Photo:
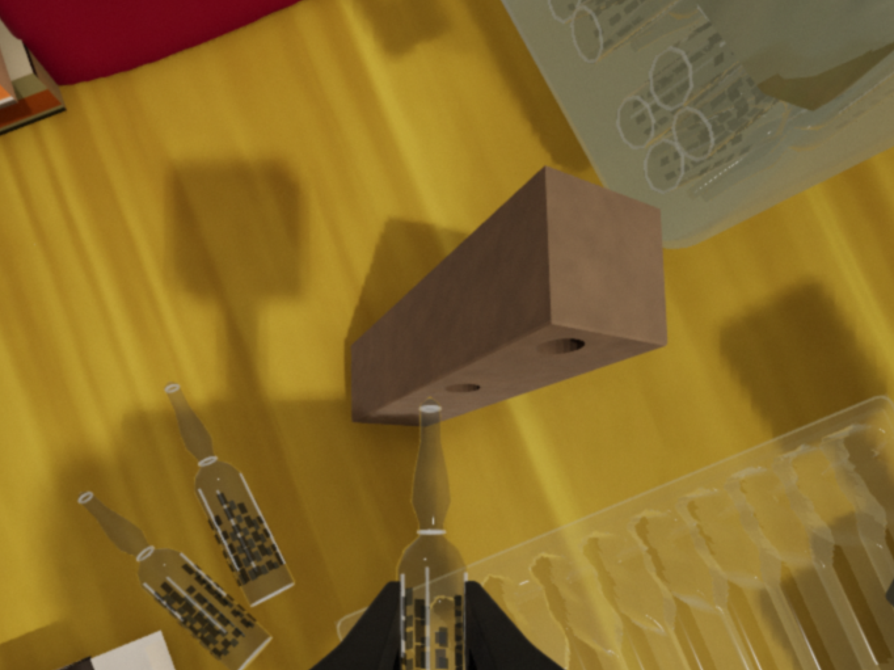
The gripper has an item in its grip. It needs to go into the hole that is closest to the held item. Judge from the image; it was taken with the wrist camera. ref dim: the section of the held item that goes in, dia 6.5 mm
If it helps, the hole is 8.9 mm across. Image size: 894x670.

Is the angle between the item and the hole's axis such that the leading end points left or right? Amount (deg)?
1 degree right

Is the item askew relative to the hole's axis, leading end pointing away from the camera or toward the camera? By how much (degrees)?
1 degree away

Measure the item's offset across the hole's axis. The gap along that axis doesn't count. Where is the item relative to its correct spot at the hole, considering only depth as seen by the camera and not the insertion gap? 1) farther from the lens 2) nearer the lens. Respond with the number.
2

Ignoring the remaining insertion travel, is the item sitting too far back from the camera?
No.

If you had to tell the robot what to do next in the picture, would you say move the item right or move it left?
I'd say move it right.
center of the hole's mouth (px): (462, 388)
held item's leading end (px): (430, 396)
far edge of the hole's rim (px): (461, 392)
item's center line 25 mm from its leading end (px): (431, 501)
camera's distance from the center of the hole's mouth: 12.4 cm
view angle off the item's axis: 77 degrees
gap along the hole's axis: 2.9 mm
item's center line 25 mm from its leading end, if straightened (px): (432, 501)
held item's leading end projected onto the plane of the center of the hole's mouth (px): (429, 384)
